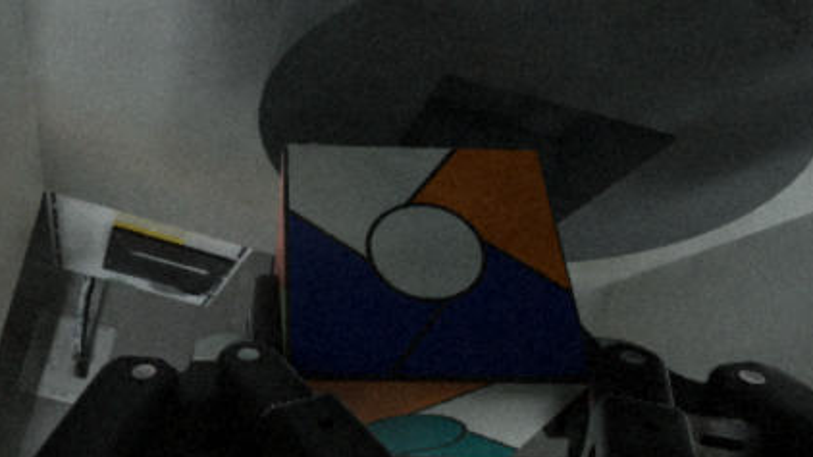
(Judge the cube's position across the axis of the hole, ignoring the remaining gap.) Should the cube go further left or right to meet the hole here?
right
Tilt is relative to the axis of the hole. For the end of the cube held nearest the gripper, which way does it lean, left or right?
right
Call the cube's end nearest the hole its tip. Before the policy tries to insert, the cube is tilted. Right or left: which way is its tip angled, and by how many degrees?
Left, 13 degrees
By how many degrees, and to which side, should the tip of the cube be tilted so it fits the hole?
13° to the right
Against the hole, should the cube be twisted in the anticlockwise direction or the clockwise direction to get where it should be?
clockwise
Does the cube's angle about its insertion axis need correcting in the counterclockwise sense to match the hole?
No.
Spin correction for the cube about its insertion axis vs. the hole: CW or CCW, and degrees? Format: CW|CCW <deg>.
CW 8
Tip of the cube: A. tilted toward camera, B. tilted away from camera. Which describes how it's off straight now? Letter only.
B
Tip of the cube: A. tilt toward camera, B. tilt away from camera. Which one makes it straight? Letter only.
A
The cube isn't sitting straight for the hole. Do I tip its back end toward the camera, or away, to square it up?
Away
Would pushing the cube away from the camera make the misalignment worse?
No
